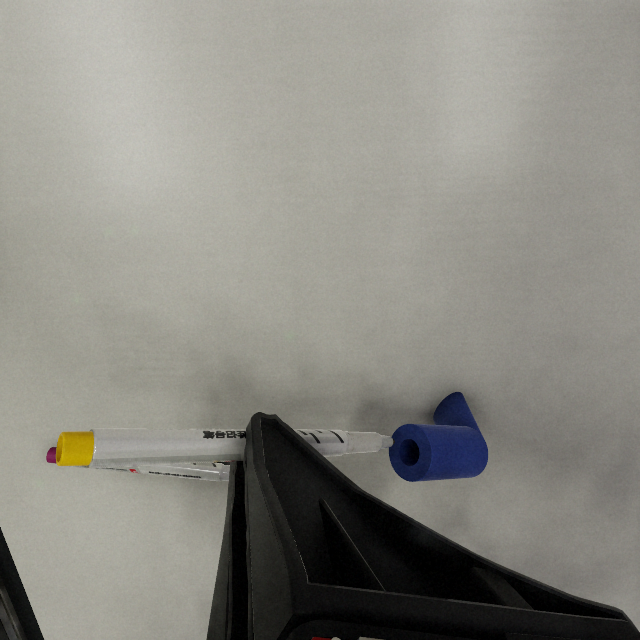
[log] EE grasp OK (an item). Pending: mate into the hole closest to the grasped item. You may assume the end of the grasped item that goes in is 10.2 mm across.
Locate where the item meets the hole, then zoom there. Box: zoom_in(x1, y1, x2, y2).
zoom_in(320, 380, 440, 500)
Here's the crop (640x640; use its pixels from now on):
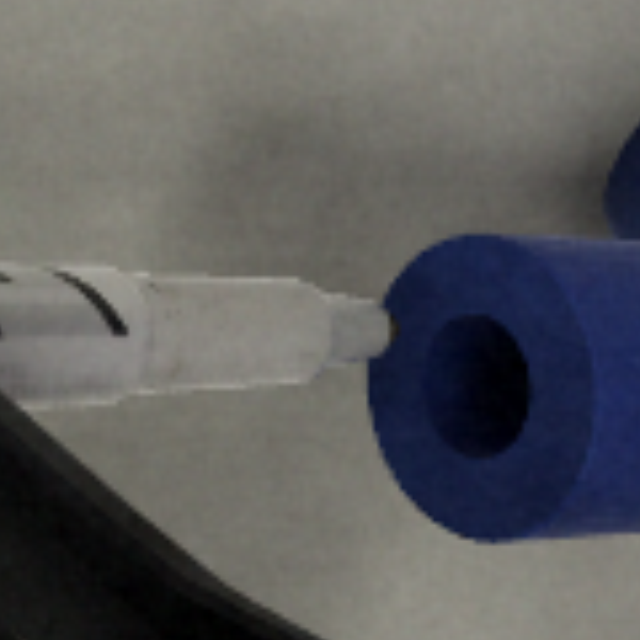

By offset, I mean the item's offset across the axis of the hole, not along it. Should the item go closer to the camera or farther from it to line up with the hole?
Closer

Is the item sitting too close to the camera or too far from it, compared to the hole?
Too far

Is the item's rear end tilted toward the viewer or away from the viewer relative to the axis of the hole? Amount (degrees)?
0°

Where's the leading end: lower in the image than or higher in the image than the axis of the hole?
higher

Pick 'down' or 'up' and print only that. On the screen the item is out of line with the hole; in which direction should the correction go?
down

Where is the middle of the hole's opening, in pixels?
(475, 385)

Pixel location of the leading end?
(392, 328)

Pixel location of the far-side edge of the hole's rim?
(422, 385)

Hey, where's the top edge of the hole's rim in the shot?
(472, 313)

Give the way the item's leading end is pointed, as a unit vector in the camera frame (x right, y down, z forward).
[0.78, 0.15, 0.61]

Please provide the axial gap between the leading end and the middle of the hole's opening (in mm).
2.4

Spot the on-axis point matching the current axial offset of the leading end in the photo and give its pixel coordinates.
(455, 385)

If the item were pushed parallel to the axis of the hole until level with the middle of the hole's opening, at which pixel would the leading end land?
(412, 328)
